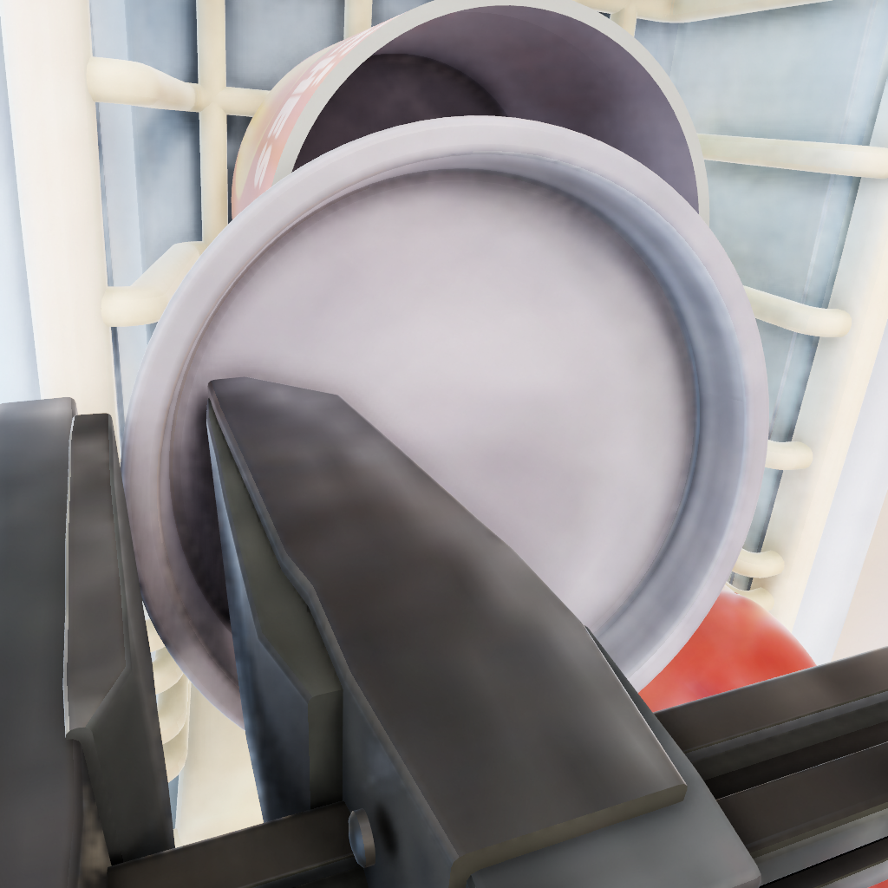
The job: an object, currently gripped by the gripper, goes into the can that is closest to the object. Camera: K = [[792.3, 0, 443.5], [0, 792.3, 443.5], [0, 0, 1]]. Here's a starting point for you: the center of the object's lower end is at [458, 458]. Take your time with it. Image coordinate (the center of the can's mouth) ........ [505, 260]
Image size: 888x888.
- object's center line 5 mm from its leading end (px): [475, 472]
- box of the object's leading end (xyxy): [161, 164, 695, 706]
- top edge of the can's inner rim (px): [512, 3]
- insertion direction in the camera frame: [-0.32, -0.37, 0.87]
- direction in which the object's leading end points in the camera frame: [-0.33, -0.26, 0.91]
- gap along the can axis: 27 mm
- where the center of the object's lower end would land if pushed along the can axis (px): [390, 381]
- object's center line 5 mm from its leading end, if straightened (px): [475, 478]

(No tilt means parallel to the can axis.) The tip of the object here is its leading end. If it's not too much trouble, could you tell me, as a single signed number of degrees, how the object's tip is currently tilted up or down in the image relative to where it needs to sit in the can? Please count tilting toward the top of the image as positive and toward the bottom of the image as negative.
-6.7°

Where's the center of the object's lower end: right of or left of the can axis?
left

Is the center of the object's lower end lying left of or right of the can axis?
left

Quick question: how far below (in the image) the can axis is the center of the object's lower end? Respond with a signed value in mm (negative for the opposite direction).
15

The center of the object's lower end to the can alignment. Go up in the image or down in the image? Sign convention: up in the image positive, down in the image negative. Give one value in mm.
15

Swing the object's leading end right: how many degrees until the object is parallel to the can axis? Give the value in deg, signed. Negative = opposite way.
0.3
